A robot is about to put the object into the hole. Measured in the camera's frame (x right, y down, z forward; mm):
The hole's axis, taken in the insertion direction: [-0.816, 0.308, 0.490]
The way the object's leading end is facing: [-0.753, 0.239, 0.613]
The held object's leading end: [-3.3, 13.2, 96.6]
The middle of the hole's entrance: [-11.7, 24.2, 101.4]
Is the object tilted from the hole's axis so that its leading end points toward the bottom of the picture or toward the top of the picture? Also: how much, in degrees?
up, 4°
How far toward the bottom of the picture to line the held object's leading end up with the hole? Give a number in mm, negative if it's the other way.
+7.5
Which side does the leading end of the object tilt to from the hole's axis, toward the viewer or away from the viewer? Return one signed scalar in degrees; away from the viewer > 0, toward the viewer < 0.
+8
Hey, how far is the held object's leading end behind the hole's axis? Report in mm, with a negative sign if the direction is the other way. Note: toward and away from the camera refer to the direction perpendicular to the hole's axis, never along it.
+0.2
